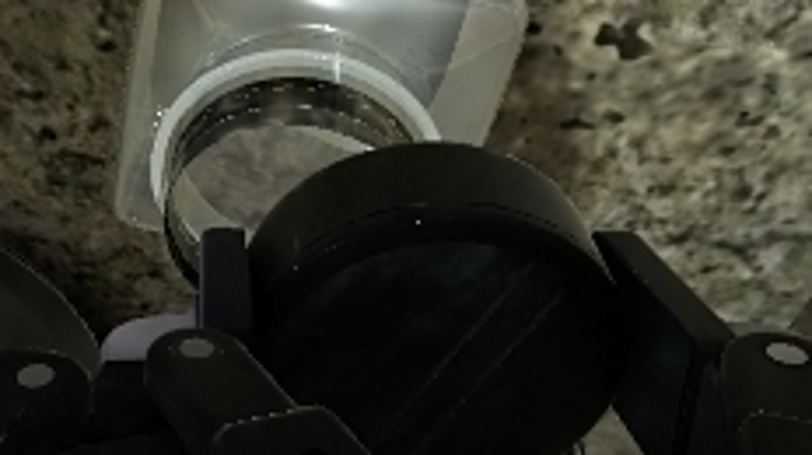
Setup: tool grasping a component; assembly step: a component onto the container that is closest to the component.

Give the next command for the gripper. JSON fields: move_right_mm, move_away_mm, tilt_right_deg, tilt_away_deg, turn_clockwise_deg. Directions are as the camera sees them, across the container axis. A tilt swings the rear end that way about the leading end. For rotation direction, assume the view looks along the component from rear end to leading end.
{"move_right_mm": -19.9, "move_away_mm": 4.1, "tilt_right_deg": -6, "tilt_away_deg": 2, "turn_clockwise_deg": 0}
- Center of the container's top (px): (291, 234)
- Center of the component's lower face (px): (411, 287)
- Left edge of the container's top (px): (155, 231)
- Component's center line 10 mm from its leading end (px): (422, 330)
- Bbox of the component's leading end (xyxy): [238, 138, 591, 412]
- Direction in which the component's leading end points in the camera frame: [0.04, -0.54, 0.84]
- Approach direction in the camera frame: [0.14, -0.57, 0.81]
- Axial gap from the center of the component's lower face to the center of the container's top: 1.81 cm
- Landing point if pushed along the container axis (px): (407, 218)
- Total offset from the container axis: 2.03 cm
